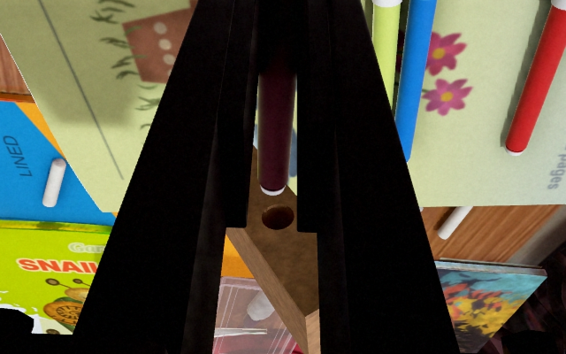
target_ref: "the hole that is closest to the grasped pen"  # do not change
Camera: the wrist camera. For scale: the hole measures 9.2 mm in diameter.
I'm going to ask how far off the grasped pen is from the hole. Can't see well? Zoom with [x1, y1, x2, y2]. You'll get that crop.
[150, 90, 320, 260]
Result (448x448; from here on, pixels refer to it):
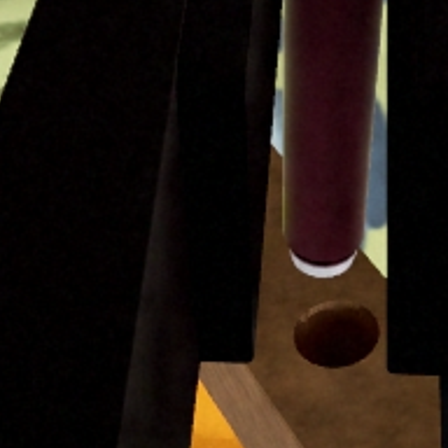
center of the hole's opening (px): (336, 333)
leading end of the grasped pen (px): (322, 260)
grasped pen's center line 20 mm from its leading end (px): (328, 122)
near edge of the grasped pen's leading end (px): (325, 286)
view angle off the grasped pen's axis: 37.4°
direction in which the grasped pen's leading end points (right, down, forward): [-0.04, 0.63, 0.78]
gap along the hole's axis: 12 mm
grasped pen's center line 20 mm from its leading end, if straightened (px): (301, 109)
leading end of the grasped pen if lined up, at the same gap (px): (326, 259)
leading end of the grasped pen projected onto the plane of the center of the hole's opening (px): (332, 334)

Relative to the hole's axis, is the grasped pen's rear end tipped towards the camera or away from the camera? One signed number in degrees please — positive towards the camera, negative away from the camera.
5.7

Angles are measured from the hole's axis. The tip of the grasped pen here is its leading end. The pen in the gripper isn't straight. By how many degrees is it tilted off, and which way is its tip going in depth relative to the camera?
5.7°, tip away from the camera

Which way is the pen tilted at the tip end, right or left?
Left

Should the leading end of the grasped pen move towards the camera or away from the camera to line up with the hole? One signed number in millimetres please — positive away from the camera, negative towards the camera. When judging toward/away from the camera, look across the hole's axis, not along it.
0
